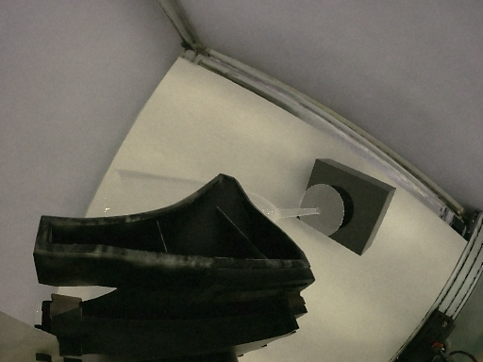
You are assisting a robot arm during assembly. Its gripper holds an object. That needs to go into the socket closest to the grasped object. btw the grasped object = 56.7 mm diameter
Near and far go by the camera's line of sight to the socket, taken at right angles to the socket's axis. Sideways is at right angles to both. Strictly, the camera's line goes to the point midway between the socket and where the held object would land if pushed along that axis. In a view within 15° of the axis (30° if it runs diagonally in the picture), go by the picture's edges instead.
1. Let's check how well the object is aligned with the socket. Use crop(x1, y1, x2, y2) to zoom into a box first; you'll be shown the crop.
crop(230, 120, 420, 310)
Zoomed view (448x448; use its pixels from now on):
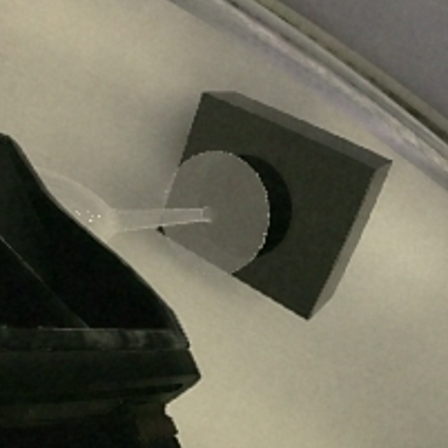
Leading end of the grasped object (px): (213, 213)
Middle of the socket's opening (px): (243, 206)
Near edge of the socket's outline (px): (288, 189)
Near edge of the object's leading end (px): (266, 193)
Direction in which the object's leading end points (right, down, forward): [0.74, 0.05, 0.67]

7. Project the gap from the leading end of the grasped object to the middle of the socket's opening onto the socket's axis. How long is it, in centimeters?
Hard to tell at this size: about 4.00 to 7.40 cm. A closer look would help.
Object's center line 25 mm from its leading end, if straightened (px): (186, 223)

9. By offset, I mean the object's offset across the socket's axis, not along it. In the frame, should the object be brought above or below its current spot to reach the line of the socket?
Below

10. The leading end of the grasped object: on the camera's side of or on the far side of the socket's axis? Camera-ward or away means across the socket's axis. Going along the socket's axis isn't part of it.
Camera's side

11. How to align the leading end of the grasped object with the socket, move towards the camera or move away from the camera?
Away

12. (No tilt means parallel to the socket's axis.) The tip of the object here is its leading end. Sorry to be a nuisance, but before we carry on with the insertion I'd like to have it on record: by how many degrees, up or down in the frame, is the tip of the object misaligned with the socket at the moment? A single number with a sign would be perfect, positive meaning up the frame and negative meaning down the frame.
-7°

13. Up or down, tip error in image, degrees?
Down 7°
